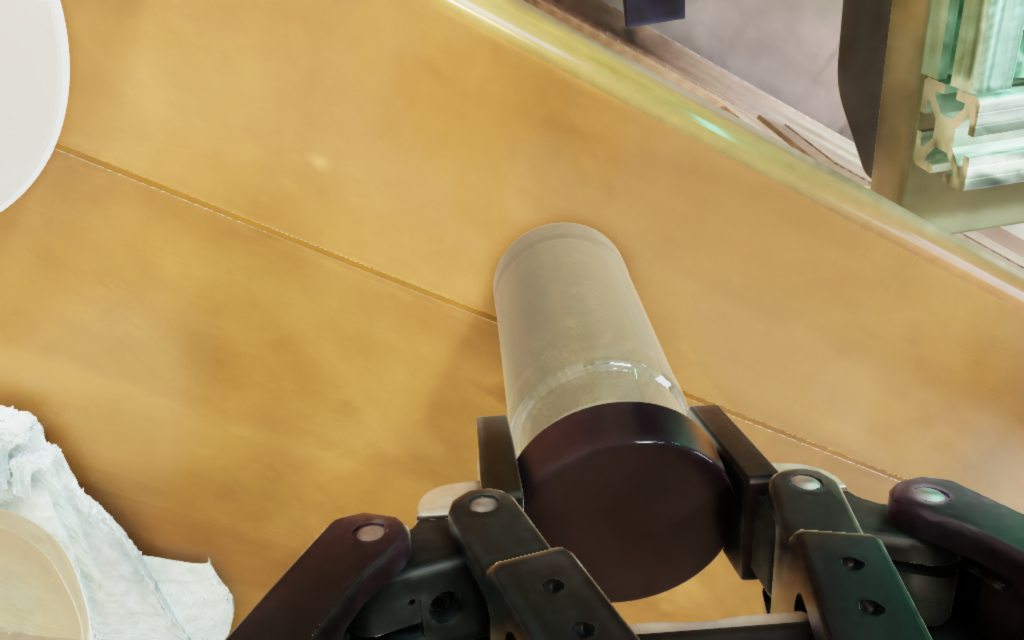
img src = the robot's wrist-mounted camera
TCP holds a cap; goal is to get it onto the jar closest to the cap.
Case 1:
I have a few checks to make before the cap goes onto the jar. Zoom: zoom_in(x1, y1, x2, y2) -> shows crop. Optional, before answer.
zoom_in(490, 350, 780, 640)
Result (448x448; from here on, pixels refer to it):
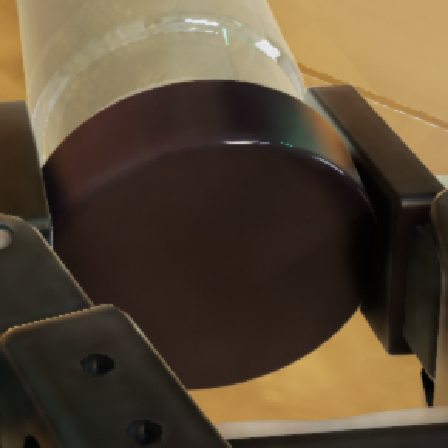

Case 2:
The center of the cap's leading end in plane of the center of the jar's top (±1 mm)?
No

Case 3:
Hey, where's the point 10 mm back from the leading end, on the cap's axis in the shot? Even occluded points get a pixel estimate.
(206, 265)

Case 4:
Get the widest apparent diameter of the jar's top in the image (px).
277 px

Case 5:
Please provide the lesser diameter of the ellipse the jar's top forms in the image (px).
200 px

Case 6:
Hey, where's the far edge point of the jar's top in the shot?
(210, 277)

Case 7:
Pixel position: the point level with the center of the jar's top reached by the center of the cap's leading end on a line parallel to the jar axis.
(180, 172)

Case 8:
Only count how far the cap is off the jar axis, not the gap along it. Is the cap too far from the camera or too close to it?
Too close to the camera, by 2.7 mm.

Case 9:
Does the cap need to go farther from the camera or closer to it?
Farther from the camera, by 2.7 mm.

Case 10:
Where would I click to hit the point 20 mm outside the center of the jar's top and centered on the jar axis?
(215, 296)

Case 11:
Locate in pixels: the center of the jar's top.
(185, 185)

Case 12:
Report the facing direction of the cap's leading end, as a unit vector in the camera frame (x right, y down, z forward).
[-0.08, -0.52, 0.85]

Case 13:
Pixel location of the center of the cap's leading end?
(190, 209)
